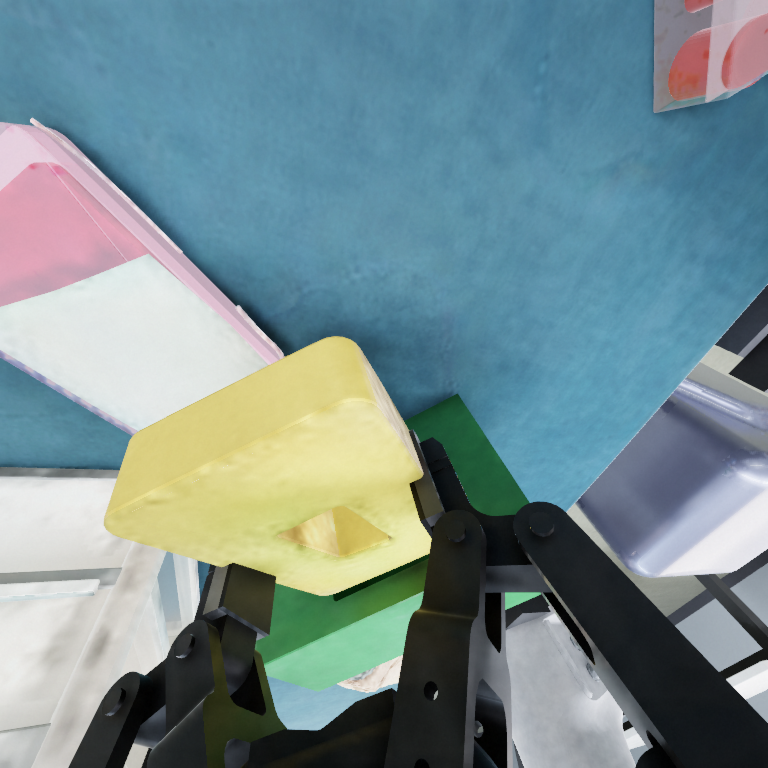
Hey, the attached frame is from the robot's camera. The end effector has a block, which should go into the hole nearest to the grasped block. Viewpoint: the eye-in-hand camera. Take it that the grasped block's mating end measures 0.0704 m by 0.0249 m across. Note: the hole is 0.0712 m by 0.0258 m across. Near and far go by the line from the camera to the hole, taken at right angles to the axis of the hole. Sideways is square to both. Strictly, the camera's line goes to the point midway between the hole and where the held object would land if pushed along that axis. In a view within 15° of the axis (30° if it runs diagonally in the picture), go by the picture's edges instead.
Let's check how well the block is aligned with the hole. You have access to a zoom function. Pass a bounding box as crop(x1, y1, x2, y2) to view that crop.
crop(150, 260, 610, 720)
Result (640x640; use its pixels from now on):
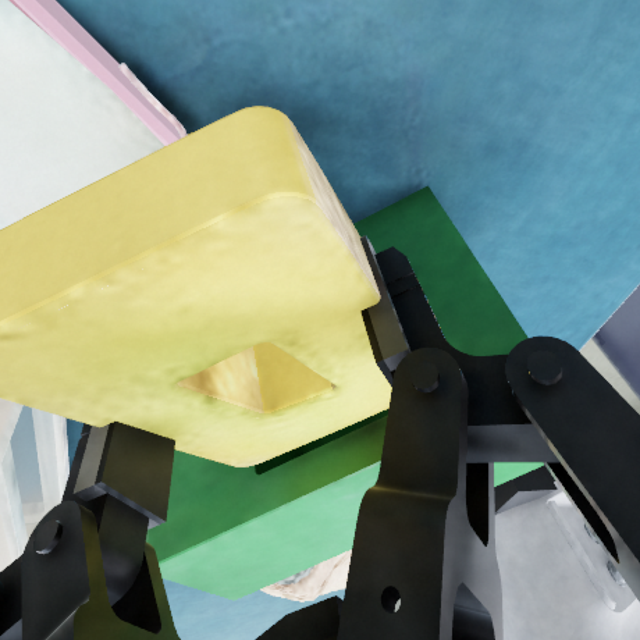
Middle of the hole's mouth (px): (339, 397)
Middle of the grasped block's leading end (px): (332, 391)
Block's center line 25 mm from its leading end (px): (302, 370)
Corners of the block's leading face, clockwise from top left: (247, 390), (401, 321), (430, 391), (259, 466)
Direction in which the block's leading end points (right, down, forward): [0.37, 0.59, 0.72]
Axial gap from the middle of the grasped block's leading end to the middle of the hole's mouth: 10.1 mm
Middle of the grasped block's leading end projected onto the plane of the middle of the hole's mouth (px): (344, 403)

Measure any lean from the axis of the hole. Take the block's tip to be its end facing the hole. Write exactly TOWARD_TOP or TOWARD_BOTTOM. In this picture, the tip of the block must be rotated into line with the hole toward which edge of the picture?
TOWARD_BOTTOM

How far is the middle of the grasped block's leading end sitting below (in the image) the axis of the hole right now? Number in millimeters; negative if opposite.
0.0

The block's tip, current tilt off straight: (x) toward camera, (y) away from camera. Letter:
y

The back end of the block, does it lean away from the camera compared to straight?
No

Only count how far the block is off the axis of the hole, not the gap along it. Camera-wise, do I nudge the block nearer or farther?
farther

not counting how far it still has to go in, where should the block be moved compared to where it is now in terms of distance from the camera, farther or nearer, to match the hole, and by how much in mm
farther, 3.3 mm
